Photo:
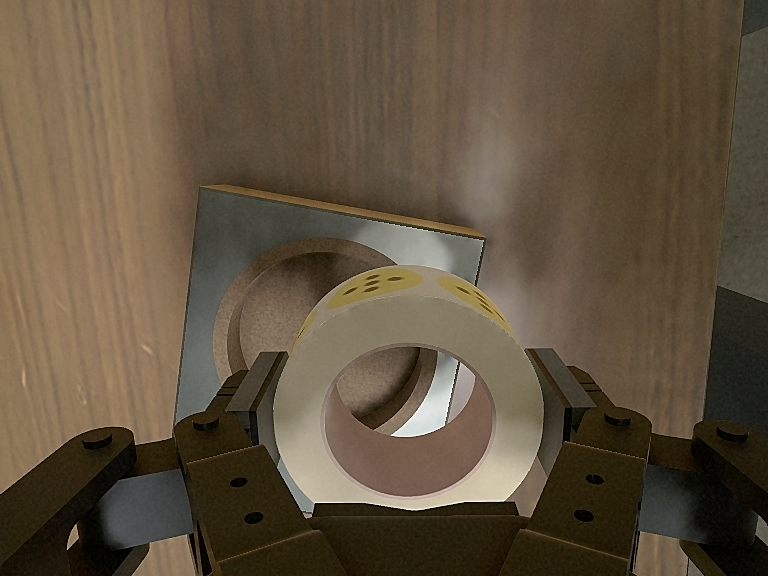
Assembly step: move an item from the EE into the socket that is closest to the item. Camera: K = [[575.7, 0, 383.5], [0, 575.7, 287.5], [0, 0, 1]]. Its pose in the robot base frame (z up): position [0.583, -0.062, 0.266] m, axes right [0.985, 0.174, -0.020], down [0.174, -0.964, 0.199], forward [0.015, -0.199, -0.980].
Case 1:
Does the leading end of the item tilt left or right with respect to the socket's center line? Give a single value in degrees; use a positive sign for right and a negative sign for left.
-1
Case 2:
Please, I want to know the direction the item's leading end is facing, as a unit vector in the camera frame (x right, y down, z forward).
[0.01, -0.28, 0.96]
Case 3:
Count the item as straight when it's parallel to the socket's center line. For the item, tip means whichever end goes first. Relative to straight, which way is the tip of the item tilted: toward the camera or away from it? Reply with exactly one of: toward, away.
toward
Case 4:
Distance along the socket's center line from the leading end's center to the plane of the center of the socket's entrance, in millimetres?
37.4 mm
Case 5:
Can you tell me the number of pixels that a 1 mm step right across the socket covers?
2.9
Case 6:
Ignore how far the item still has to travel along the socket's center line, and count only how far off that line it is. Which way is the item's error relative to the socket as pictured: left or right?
Right
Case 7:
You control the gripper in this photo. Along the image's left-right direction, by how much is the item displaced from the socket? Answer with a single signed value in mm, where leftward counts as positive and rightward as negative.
-25.7 mm
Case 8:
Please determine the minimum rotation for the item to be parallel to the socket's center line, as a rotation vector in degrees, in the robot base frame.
[-5, -1, 0]
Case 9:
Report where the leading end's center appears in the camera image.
(405, 374)
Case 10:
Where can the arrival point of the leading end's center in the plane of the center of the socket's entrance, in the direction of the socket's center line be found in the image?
(403, 336)
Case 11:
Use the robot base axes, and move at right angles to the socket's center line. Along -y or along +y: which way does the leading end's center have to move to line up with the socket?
-y
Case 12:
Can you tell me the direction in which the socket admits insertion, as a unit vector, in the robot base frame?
[0.00, 0.00, -1.00]
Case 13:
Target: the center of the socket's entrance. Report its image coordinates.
(325, 349)
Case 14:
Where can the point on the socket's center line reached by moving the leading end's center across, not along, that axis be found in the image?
(308, 390)
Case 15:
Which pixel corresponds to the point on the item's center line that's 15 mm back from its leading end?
(406, 399)
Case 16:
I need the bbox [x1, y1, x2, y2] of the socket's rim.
[227, 252, 423, 440]
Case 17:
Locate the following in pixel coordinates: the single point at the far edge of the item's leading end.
(384, 471)
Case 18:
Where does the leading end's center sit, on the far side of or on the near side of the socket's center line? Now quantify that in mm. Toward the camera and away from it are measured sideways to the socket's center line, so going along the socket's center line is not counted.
9.6 mm to the near side
